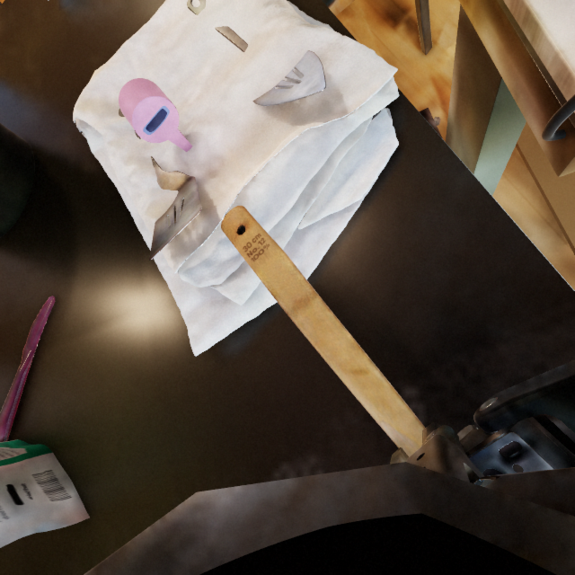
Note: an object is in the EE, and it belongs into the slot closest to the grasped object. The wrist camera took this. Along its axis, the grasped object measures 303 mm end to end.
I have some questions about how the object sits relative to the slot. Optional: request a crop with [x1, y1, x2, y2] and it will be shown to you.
[120, 50, 390, 320]
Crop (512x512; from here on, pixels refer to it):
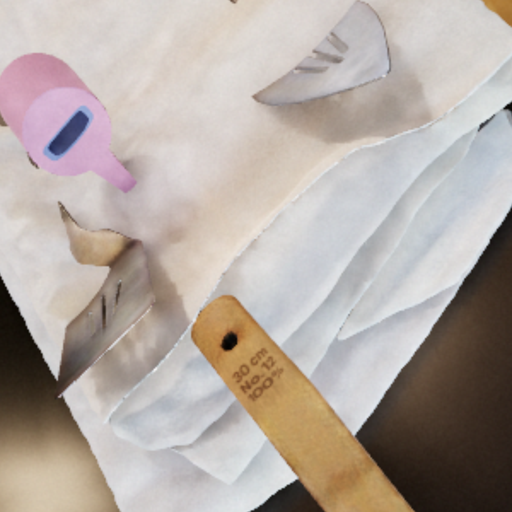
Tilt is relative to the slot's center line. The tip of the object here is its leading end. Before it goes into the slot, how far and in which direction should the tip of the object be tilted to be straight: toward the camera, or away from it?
7.9° toward the camera
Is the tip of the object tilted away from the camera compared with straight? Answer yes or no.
yes
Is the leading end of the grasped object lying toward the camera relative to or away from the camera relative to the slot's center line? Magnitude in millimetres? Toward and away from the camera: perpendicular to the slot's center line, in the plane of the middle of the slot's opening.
Away, 0.4 mm
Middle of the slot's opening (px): (69, 134)
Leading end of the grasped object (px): (209, 313)
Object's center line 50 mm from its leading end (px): (279, 397)
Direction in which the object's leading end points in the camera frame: [-0.55, -0.67, 0.51]
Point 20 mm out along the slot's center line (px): (88, 158)
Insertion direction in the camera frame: [-0.57, -0.73, 0.38]
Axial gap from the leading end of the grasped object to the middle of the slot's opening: 124.6 mm
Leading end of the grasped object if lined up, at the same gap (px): (208, 312)
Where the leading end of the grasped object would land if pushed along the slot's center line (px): (69, 135)
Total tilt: 8.0°
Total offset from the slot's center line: 0.4 mm
